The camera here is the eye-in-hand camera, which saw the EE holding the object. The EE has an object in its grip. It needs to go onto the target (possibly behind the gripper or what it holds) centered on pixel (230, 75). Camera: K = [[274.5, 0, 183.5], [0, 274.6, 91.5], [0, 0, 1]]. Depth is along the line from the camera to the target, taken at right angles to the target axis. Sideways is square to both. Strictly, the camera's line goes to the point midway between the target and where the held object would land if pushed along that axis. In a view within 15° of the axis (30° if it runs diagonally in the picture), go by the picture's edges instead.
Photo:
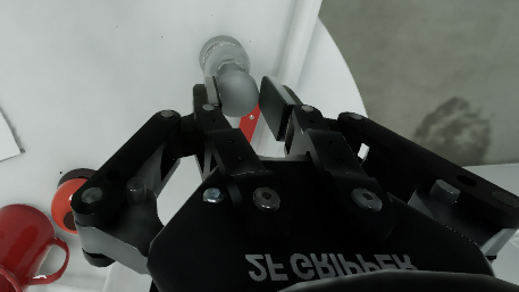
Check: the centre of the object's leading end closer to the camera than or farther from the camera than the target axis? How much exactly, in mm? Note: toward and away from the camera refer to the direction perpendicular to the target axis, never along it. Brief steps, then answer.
Leading end at (234, 92), target at (230, 75)
Gap along the axis ≈ 30.7 mm
Pushed straight on, it lands at (228, 80)
Its miss has a component of 3.1 px farther from the camera
Scale that way ≈ 1.29 px/mm
Offset = 3.1 / 1.29 = 2.4 mm
Answer: Farther, 2.4 mm
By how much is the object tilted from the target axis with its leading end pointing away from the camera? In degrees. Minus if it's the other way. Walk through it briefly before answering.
Leading end at (234, 92)
10 mm back along its center line: (237, 99)
If it were straight, that would be at (236, 98)
The difference has a component of 1.6 px farther from the camera
At about 1.55 px/mm, that's 1.6 / 1.55 = 1.0 mm
Its tail end leans asin(1.0 / 10) = 6° that way, so its leading end points closer to the camera
Answer: -6
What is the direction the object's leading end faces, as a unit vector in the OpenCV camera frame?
[-0.02, -0.39, 0.92]
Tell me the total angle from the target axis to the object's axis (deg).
6 degrees
